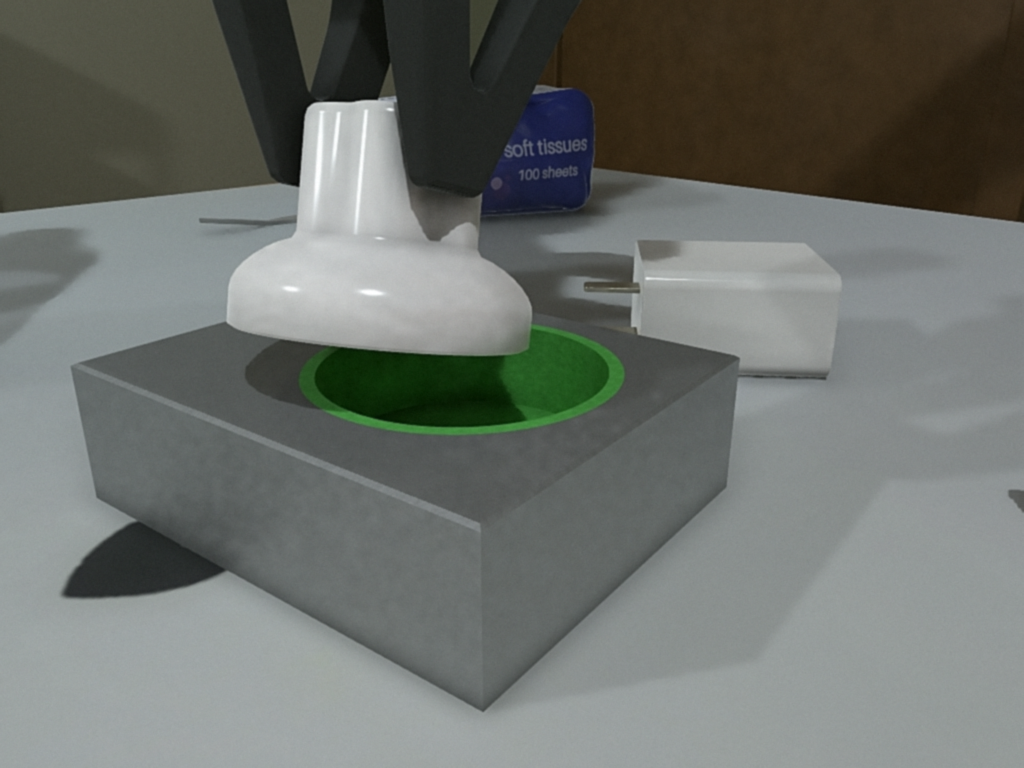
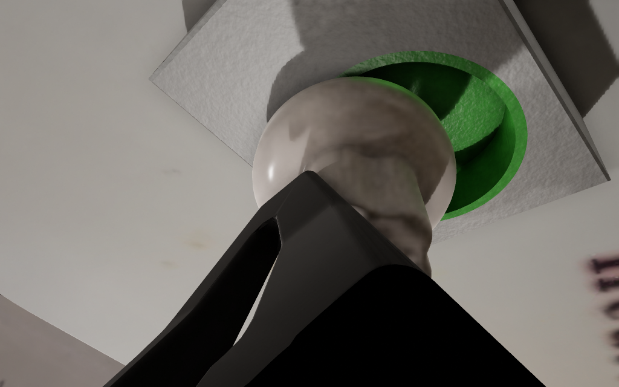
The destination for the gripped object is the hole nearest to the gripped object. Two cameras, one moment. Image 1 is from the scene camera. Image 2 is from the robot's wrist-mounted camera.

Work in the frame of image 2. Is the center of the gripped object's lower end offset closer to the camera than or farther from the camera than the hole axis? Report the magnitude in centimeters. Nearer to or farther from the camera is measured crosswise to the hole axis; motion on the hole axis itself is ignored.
farther, 0.17 cm
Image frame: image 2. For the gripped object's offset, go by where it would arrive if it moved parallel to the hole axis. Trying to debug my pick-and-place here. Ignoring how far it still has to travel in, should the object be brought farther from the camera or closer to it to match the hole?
Closer
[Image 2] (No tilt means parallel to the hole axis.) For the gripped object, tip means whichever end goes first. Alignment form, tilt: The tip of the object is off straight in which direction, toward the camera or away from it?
The tip is off straight by 13° away from the camera.
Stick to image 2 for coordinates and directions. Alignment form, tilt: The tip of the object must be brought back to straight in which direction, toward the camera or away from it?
The tip must be brought back 13° toward the camera.
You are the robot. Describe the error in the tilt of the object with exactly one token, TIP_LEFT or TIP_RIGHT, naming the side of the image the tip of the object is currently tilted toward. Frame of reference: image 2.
TIP_LEFT
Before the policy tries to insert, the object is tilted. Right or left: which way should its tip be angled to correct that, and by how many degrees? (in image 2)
Right, 9 degrees
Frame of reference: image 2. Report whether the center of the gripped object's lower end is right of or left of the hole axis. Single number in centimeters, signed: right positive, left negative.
-1.41
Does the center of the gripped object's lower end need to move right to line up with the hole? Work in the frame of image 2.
yes
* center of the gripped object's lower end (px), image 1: (381, 336)
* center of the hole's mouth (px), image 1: (463, 367)
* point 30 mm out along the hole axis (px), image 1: (459, 196)
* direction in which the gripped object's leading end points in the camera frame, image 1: [-0.10, 0.99, 0.12]
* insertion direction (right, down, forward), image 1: [0.00, 0.93, 0.37]
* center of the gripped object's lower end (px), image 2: (351, 170)
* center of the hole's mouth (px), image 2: (408, 152)
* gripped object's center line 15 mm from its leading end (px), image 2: (354, 203)
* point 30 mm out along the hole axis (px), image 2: (405, 241)
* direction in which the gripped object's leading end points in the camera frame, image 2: [0.03, -0.54, 0.84]
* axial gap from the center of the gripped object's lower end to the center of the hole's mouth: 0.73 cm
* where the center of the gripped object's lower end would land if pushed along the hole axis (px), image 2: (354, 153)
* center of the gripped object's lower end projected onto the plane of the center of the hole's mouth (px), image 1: (383, 376)
